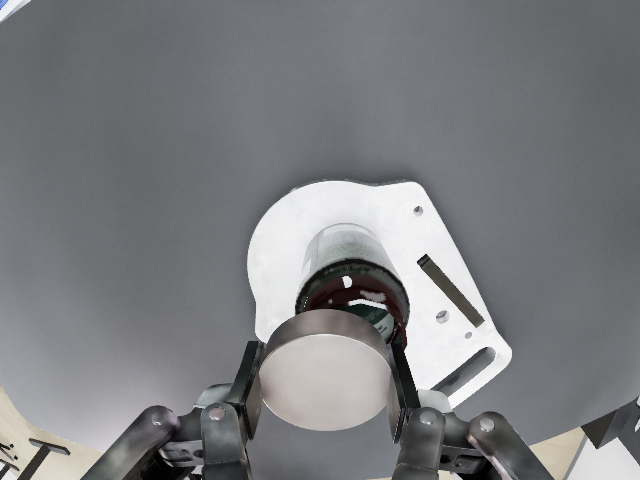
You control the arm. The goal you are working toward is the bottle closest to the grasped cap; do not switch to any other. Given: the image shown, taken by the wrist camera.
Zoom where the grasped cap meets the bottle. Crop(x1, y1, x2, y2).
crop(210, 230, 460, 480)
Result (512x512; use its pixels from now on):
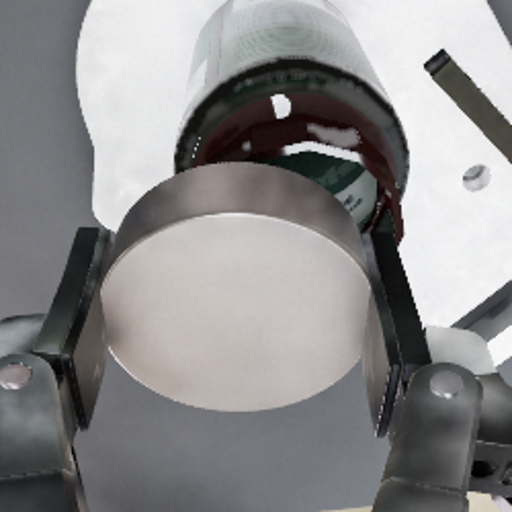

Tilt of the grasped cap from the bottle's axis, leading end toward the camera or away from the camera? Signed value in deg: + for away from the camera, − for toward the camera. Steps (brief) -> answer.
Leading end at [238, 270]
10 mm back along its center line: [237, 300]
If it were straight, that would be at [238, 300]
The difference has a component of 0.3 px away from the camera
At about 3.64 px/mm, that's 0.3 / 3.64 = 0.1 mm
Its tail end leans asin(0.1 / 10) = 1° that way, so its leading end points toward the camera
=> -1

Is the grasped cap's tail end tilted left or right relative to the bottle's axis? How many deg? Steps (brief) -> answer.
Leading end at [238, 270]
10 mm back along its center line: [237, 300]
If it were straight, that would be at [238, 300]
The difference has a component of 0.4 px left
At about 4.96 px/mm, that's 0.4 / 4.96 = 0.1 mm
Its tail end leans asin(0.1 / 10) = 1° that way, so its leading end points right
=> left, 1°
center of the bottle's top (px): [301, 235]
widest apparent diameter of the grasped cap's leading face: 252 px
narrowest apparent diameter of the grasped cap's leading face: 193 px
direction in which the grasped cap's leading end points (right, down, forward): [0.03, -0.29, 0.96]
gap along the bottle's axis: 10.5 mm
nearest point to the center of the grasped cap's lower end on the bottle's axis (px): [305, 262]
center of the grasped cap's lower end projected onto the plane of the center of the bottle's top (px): [238, 242]
